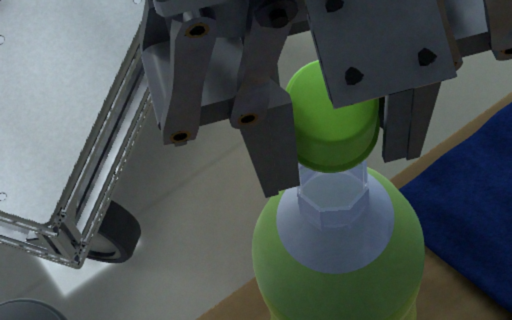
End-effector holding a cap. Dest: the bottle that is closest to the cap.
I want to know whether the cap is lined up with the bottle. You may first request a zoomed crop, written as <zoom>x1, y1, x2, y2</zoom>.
<zoom>230, 70, 430, 270</zoom>
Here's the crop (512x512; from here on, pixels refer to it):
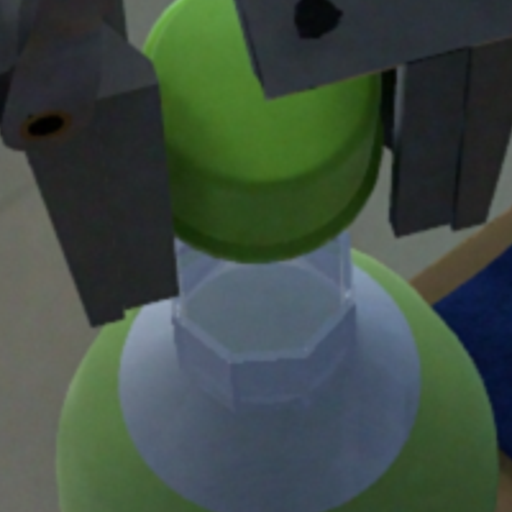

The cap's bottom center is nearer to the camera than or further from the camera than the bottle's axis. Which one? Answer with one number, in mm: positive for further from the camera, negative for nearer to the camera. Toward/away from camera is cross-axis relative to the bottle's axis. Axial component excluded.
8

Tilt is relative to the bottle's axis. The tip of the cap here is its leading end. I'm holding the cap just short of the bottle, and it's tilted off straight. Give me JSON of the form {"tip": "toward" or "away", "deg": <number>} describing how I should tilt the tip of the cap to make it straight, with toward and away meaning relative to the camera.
{"tip": "toward", "deg": 6}

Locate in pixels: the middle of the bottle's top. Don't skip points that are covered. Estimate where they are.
(260, 274)

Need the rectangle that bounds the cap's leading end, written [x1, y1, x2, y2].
[128, 27, 382, 263]

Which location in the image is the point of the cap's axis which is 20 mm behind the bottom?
(258, 85)

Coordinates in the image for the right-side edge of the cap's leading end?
(382, 135)

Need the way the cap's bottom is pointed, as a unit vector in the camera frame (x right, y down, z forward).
[0.04, 0.33, 0.94]

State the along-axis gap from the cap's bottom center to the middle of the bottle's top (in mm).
25 mm

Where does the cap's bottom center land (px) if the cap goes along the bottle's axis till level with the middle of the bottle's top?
(261, 224)

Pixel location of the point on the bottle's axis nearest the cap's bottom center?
(254, 196)
